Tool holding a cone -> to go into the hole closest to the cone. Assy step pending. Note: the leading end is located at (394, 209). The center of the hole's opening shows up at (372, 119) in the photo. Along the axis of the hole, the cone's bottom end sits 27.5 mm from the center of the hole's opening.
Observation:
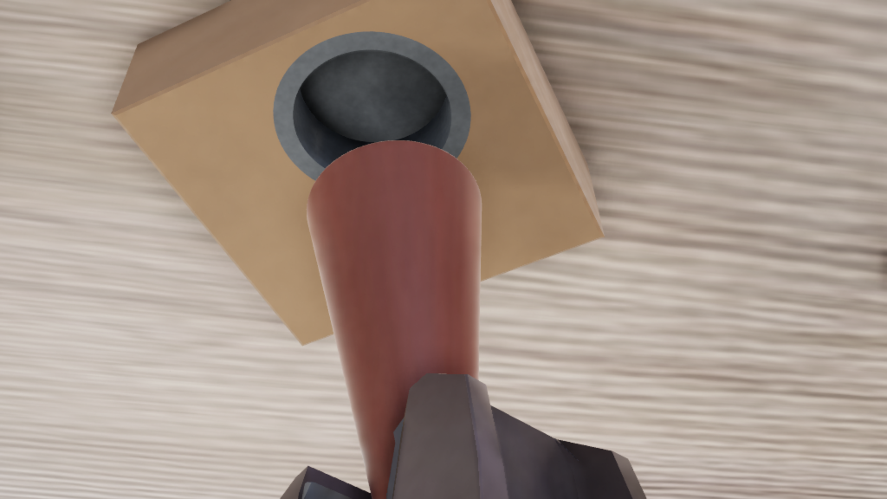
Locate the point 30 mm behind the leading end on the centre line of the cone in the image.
(409, 374)
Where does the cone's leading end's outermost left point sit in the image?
(306, 210)
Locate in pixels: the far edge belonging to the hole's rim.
(371, 182)
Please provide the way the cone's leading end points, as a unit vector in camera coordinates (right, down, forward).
[-0.10, -0.67, 0.73]
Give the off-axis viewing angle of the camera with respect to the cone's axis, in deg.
40 degrees
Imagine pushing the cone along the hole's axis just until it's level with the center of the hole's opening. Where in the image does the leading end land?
(395, 100)
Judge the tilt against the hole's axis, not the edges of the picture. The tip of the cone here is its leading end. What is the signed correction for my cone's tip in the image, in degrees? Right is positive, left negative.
4°
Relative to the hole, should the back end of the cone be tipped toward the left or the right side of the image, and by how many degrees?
Toward the left side, 4 degrees
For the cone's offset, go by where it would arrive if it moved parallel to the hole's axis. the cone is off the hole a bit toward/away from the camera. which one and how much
toward, 3.7 mm
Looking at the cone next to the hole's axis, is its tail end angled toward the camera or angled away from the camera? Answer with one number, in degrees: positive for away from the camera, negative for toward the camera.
1
